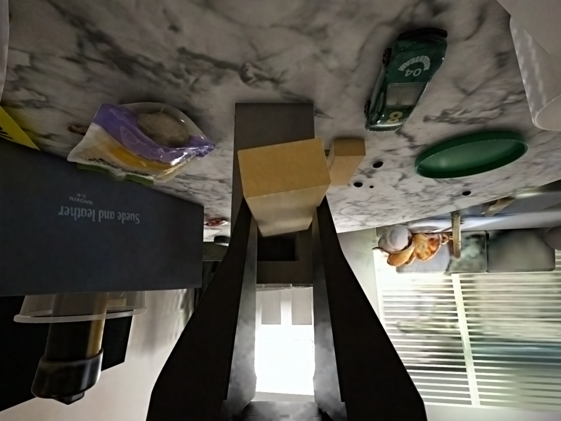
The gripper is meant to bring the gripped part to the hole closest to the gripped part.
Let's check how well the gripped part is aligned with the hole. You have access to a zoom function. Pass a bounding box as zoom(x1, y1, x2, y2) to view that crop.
zoom(190, 130, 360, 300)
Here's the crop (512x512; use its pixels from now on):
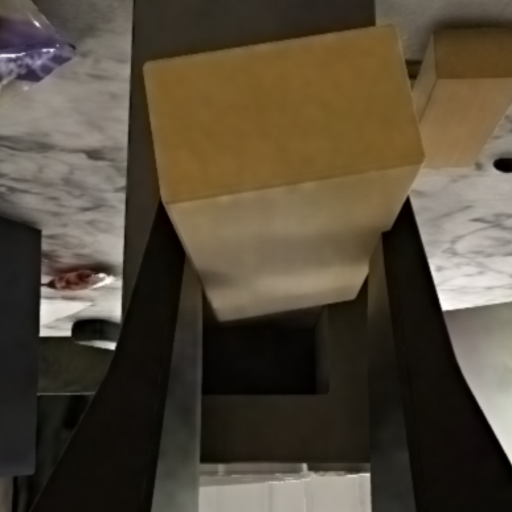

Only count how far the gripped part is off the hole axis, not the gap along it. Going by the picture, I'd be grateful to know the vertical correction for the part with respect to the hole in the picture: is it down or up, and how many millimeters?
Down, 12.4 mm

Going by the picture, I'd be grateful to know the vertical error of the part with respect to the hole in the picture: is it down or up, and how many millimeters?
Up, 12.4 mm

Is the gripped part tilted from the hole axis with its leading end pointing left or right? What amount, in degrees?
Right, 1 deg

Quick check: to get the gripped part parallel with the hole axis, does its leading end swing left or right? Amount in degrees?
Left, 1 deg

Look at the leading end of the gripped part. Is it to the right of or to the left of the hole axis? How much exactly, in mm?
Right, 4.9 mm

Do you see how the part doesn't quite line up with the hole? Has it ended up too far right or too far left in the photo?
It's ended up too far right.

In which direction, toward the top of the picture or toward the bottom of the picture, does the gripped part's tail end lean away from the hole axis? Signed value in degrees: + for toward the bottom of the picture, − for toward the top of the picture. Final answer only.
0

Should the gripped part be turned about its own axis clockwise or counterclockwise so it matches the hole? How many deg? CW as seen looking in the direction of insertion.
Clockwise, 9 deg

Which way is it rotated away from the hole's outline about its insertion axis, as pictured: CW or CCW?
CCW

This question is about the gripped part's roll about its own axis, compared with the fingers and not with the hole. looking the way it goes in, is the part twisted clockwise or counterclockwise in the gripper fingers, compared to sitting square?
counterclockwise

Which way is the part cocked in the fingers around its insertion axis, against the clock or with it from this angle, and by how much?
Against the clock, 10°

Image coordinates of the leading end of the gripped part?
(280, 271)

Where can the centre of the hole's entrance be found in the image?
(253, 346)

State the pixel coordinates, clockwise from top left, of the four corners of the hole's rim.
(178, 299), (327, 299), (329, 394), (176, 395)

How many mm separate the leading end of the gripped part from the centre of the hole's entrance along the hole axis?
Unclear when looking along the axis: roughly 1 to 18 mm. A look from the side would settle it.

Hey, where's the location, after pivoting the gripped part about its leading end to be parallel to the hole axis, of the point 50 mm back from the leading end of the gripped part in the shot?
(289, 186)

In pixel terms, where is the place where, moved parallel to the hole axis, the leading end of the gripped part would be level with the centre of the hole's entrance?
(278, 282)
